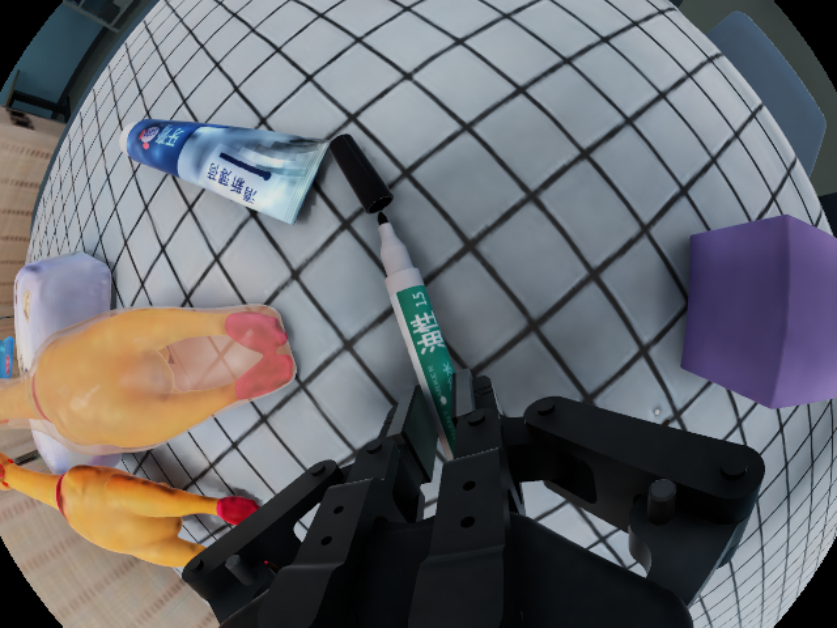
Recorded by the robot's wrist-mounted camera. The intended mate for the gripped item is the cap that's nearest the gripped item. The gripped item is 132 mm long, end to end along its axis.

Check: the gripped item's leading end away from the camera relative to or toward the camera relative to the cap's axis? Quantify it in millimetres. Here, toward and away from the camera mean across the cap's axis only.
toward, 2 mm
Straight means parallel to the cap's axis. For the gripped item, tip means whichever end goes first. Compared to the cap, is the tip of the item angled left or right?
Right.
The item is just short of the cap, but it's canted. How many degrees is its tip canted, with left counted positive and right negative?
-11°
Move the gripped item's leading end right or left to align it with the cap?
right
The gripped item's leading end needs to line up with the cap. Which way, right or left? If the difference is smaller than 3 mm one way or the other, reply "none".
none
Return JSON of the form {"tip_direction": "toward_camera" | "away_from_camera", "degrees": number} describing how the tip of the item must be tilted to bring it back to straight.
{"tip_direction": "toward_camera", "degrees": 9}
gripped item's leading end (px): (380, 212)
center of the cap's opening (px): (380, 204)
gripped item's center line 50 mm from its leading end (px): (416, 316)
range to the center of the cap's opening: 15.3 cm
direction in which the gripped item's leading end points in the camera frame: [-0.33, -0.93, 0.16]
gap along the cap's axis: 4 mm
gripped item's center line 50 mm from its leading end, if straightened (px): (438, 307)
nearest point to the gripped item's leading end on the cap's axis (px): (384, 211)
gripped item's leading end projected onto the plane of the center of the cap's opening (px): (375, 205)
